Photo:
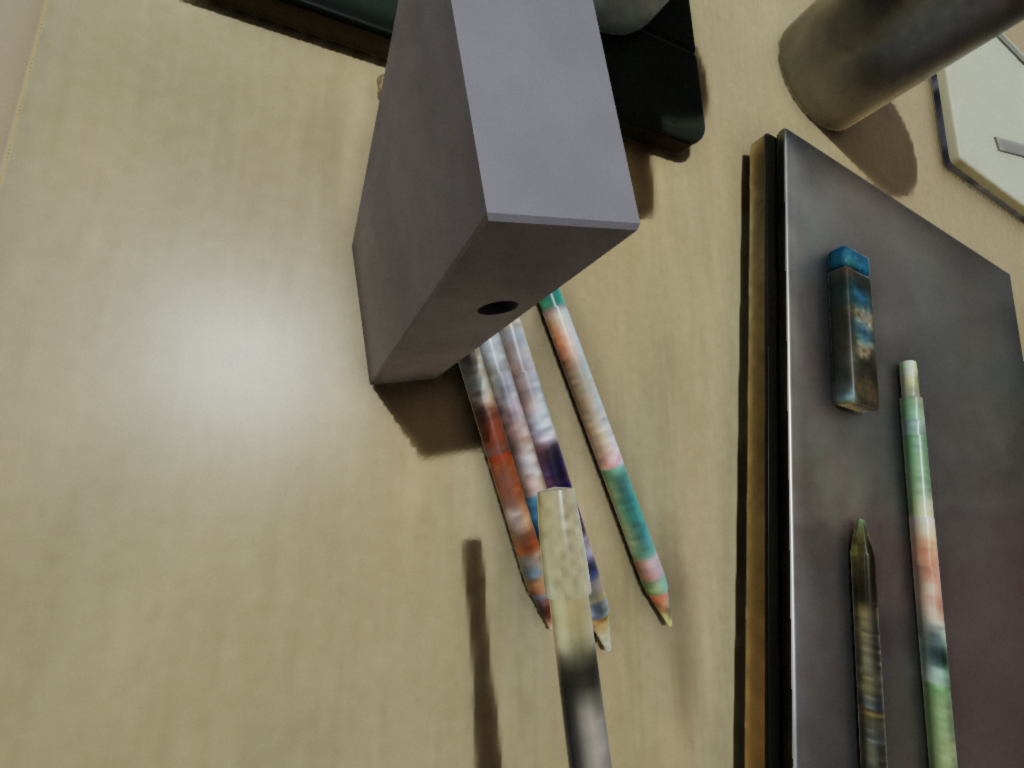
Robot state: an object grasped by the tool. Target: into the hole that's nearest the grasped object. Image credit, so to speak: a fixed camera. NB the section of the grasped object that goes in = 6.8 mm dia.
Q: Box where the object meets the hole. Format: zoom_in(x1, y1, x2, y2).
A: zoom_in(170, 188, 750, 768)
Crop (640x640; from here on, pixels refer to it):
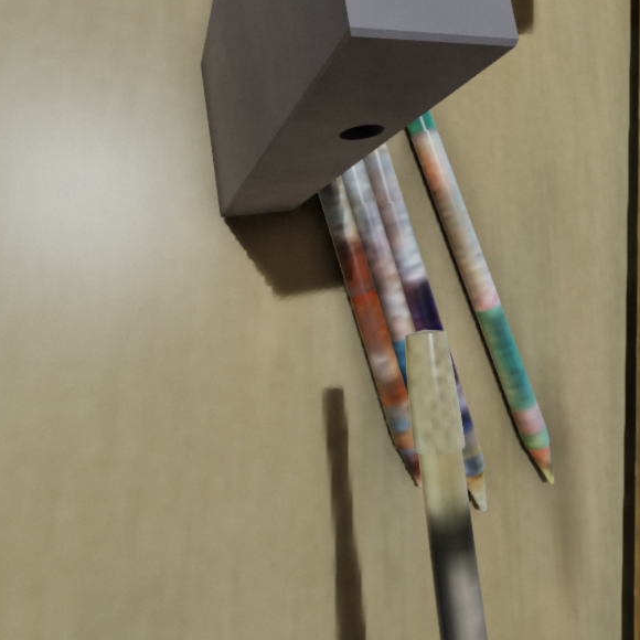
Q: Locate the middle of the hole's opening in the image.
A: (361, 132)
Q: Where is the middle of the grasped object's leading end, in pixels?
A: (424, 329)
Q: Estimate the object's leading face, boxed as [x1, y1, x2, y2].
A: [404, 327, 445, 331]
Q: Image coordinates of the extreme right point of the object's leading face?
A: (445, 327)
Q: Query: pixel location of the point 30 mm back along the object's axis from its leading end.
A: (455, 572)
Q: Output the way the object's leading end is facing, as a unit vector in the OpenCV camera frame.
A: [-0.11, -0.97, 0.21]
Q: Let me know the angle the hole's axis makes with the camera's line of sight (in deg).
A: 73 deg
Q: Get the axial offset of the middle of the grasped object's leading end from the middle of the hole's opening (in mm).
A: 31 mm
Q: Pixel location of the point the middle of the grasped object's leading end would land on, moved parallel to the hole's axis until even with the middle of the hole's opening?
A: (387, 115)
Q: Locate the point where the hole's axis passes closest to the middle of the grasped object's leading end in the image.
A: (394, 329)
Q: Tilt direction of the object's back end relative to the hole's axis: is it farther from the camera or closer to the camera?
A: Closer
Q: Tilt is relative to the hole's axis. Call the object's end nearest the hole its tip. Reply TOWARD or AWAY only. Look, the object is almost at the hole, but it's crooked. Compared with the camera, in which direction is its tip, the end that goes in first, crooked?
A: AWAY
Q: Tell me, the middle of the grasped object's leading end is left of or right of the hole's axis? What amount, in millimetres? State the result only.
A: Right, 4 mm
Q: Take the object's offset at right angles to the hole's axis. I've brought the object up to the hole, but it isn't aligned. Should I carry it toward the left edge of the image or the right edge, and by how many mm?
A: The left edge, 4 mm
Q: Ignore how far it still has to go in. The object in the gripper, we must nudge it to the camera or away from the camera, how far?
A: Away from the camera, 6 mm.
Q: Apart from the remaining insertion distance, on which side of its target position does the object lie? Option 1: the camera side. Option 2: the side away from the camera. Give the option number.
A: 1
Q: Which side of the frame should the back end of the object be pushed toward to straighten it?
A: Right
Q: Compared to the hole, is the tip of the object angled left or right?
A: Right.
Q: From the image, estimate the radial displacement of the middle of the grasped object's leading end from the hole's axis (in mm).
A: 8 mm
